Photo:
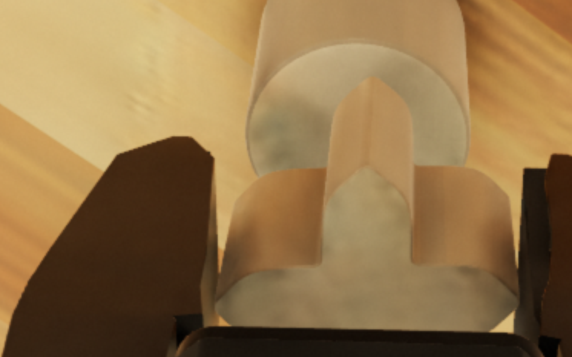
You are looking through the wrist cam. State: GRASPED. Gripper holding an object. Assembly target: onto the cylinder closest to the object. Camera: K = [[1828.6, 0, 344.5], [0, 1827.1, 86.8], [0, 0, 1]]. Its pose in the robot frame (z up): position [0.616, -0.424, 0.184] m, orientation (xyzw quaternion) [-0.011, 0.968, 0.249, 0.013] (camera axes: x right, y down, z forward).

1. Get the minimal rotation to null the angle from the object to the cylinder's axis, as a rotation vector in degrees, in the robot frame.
[-5, 0, 0]
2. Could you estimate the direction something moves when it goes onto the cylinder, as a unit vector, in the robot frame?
[0.00, 0.00, -1.00]
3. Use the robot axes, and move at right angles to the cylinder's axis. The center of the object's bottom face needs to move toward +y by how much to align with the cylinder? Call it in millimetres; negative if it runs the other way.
-0.6
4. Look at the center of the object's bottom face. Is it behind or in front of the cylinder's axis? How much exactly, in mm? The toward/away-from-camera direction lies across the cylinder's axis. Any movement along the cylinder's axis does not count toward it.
behind, 0.6 mm
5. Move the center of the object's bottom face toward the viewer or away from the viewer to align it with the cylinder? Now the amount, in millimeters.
toward, 0.6 mm
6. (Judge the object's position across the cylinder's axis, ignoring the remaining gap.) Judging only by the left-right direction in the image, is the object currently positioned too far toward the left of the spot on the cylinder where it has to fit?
No
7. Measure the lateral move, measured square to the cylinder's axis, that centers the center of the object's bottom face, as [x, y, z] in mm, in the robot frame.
[2.0, -0.6, 0.0]
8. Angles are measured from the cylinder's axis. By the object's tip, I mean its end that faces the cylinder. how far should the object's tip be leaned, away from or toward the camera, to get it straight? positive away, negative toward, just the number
-5°
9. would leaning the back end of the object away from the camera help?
yes
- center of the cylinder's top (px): (357, 140)
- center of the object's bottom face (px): (371, 202)
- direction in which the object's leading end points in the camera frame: [0.04, -0.40, 0.92]
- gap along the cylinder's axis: 13.6 mm
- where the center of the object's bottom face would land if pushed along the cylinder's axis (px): (373, 145)
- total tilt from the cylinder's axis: 5°
